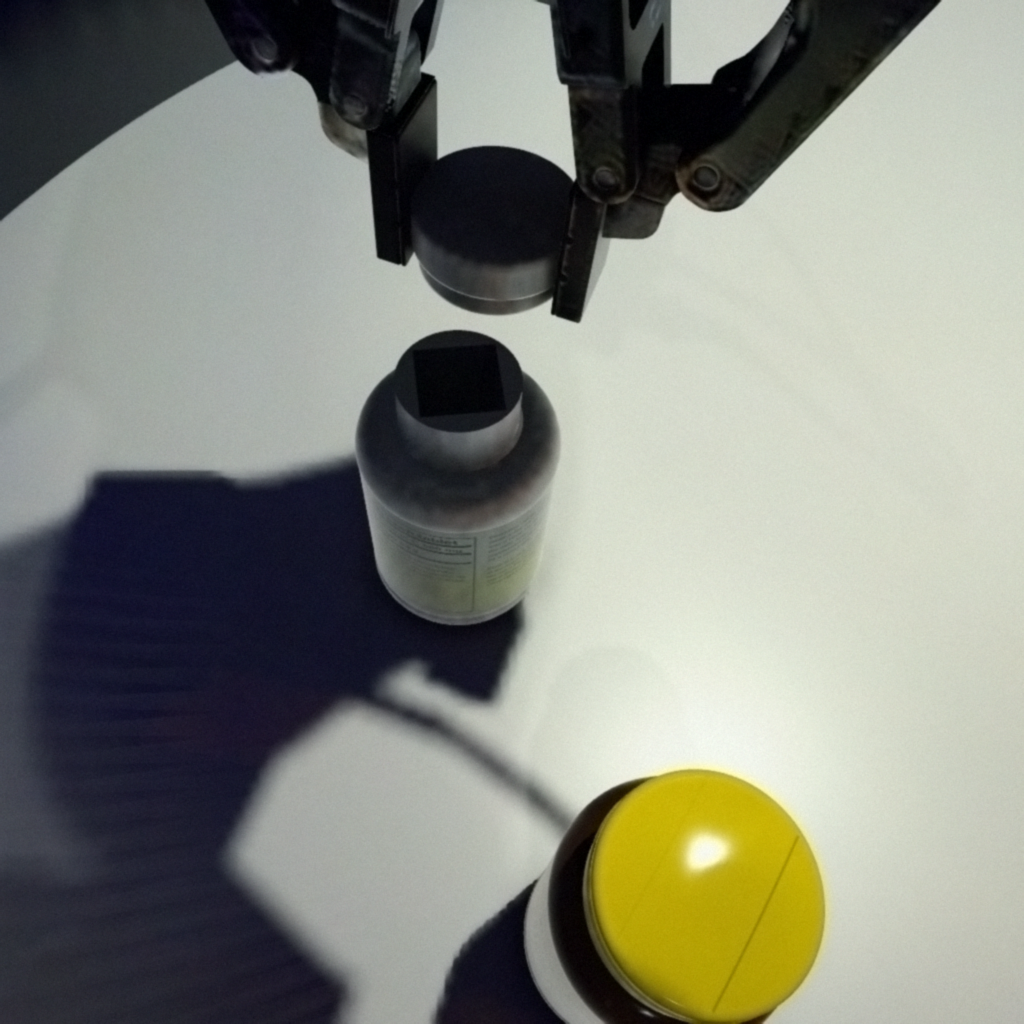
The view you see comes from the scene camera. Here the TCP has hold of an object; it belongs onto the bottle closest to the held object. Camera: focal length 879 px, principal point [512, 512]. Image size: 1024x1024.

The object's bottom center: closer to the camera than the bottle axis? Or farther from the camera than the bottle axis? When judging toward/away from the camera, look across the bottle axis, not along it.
farther
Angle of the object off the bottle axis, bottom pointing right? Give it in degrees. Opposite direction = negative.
-1
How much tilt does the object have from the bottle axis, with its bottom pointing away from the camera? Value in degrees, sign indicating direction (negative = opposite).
0
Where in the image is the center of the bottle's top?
[458, 379]
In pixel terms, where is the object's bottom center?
[494, 258]
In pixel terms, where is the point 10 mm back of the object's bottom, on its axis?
[496, 226]
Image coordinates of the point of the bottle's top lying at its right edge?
[523, 381]
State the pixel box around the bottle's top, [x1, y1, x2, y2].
[394, 330, 523, 432]
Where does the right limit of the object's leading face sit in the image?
[568, 262]
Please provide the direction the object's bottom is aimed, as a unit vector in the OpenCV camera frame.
[-0.07, 0.50, 0.86]
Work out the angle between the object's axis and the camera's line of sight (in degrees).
46
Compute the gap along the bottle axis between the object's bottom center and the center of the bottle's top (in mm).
19.1
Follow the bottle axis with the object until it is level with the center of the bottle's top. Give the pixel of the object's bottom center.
[491, 313]
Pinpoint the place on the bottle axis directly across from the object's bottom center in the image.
[458, 326]
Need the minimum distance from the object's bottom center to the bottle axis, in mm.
23.3
